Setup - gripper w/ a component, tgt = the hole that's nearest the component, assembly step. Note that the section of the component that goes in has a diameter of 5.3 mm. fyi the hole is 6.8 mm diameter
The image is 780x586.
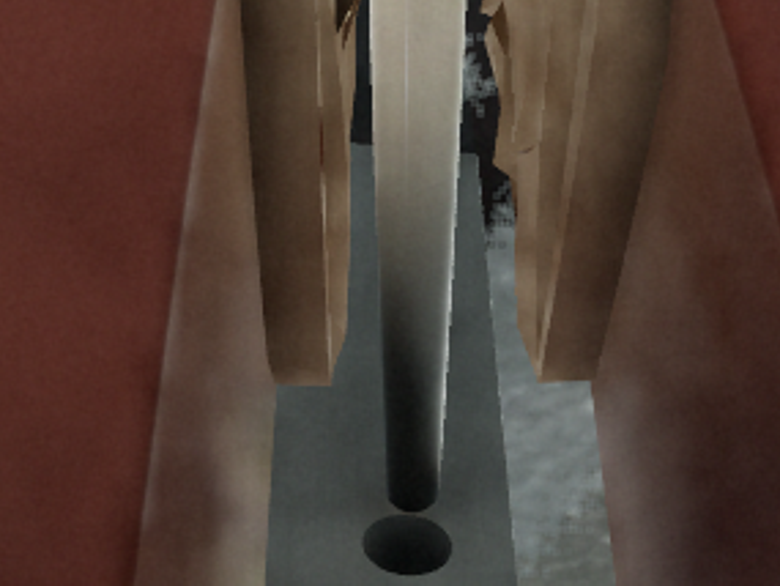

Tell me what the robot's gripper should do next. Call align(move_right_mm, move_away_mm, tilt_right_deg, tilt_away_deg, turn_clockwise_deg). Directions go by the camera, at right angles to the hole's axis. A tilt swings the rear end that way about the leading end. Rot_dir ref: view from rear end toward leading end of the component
align(0.1, -4.7, 4, 9, 0)
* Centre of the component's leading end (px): [412, 502]
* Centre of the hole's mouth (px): [407, 544]
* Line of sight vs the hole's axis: 43.1 degrees
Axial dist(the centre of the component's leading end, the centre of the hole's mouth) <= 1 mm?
Yes
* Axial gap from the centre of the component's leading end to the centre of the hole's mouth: 0 mm
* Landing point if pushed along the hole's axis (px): [412, 504]
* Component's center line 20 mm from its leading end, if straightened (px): [440, 316]
